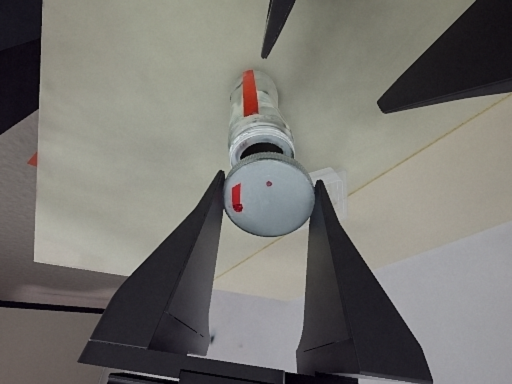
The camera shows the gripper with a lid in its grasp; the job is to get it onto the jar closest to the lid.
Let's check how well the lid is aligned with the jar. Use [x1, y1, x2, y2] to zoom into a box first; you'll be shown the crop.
[210, 120, 350, 260]
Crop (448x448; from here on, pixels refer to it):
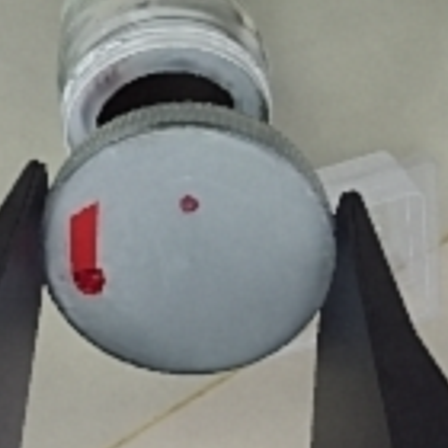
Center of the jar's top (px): (167,135)
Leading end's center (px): (185,235)
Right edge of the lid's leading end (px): (330,223)
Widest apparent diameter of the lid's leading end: 283 px
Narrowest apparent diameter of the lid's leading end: 244 px
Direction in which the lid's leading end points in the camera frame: [0.09, -0.50, 0.86]
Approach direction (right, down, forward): [-0.06, -0.74, 0.67]
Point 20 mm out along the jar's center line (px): (176,200)
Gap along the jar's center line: 29.1 mm
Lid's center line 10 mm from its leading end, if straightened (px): (191,277)
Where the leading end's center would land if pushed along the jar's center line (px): (171,135)
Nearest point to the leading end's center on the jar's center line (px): (181,234)

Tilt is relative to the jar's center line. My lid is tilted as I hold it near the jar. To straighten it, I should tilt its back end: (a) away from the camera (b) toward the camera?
a

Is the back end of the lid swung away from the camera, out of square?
No

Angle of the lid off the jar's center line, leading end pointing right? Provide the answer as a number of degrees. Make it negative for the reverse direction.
6.1

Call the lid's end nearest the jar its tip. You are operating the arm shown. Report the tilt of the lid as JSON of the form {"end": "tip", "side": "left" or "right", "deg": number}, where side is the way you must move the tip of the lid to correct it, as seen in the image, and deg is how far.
{"end": "tip", "side": "left", "deg": 6.1}

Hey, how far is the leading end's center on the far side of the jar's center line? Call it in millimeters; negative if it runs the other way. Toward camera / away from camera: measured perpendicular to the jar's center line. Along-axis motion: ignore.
0.3
